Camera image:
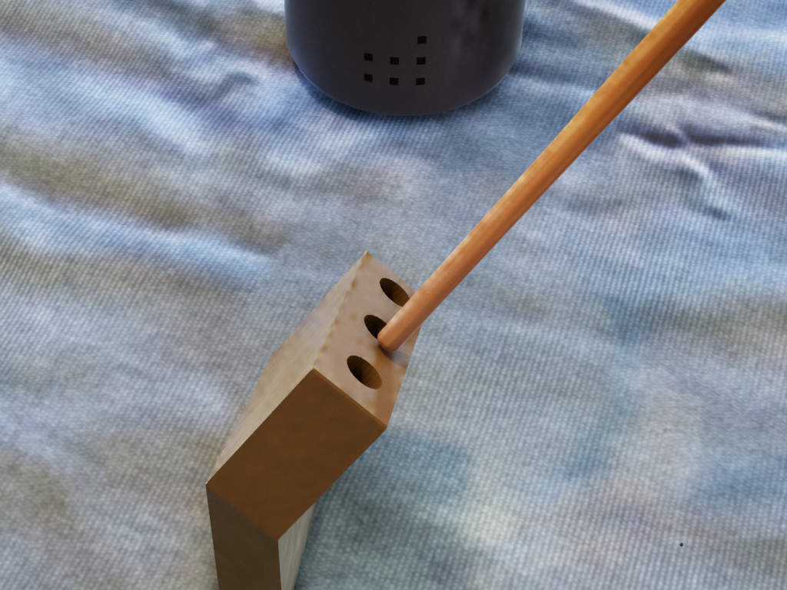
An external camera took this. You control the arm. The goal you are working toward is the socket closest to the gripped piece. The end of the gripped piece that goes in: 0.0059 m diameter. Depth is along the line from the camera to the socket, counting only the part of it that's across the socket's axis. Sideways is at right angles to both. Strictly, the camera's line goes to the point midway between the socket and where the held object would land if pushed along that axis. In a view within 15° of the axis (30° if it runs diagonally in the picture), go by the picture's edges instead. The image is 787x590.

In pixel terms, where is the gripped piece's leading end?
[383, 346]
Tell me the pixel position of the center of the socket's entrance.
[380, 330]
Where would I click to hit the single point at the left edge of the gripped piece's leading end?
[374, 338]
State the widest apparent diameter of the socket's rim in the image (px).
42 px
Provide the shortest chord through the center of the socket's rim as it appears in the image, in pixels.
18 px
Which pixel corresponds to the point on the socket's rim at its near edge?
[374, 337]
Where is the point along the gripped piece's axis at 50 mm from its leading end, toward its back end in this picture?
[534, 182]
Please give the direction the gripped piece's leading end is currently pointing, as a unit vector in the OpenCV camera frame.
[-0.67, 0.73, 0.15]
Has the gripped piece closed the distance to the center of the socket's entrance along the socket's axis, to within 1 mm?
yes
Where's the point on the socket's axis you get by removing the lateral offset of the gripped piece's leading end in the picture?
[382, 328]
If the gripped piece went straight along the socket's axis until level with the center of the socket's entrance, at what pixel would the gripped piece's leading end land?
[381, 348]
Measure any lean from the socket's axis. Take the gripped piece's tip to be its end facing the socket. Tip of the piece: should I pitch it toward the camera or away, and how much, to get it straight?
Away, 16°
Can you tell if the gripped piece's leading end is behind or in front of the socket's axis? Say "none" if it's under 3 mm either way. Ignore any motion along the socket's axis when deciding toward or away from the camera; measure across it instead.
in front
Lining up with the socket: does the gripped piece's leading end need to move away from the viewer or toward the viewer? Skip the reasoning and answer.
away
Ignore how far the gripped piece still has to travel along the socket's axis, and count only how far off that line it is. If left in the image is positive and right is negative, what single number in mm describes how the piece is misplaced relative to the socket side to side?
-3 mm
